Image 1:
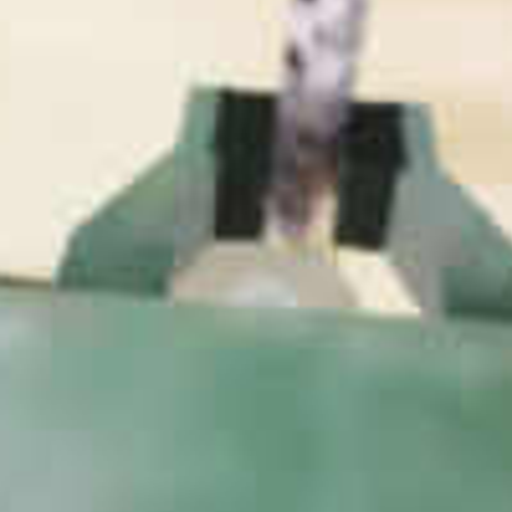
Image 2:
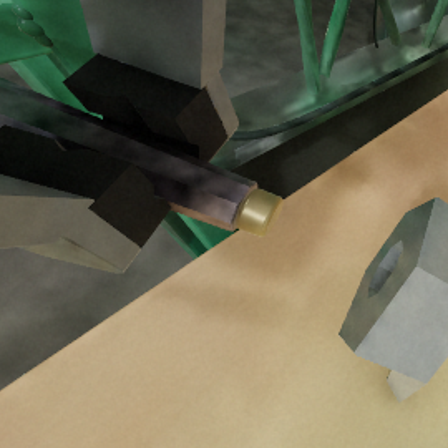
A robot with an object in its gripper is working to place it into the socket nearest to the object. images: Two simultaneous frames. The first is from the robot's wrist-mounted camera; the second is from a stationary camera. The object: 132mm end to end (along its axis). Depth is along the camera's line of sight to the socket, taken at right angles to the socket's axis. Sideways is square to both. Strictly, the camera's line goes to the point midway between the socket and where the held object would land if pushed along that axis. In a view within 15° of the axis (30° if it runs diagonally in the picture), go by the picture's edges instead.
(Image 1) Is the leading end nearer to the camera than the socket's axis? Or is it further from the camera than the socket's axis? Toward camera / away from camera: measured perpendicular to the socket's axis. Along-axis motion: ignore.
further
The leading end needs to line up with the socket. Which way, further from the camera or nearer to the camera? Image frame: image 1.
nearer
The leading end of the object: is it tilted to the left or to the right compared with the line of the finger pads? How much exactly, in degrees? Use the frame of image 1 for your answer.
0 degrees
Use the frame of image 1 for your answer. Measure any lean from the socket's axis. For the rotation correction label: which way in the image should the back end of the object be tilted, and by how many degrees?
Right, 8°
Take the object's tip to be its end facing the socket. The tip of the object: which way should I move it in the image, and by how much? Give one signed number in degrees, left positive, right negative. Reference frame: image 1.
8°
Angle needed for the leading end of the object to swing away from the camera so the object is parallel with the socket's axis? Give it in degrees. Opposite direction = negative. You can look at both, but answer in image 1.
3
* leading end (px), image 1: x=291, y=228
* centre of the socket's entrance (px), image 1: x=260, y=316
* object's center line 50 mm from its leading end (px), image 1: x=321, y=53
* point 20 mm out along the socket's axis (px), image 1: x=277, y=278
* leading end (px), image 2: x=274, y=218
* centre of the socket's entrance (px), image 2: x=385, y=268
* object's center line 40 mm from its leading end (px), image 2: x=43, y=130
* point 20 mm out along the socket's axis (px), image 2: x=305, y=225
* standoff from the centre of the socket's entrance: 26 mm
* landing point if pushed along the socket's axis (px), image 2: x=376, y=271
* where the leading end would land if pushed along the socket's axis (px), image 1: x=267, y=282
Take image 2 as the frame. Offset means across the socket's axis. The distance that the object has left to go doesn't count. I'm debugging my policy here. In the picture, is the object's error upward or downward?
Downward
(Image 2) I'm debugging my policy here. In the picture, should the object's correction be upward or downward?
Upward
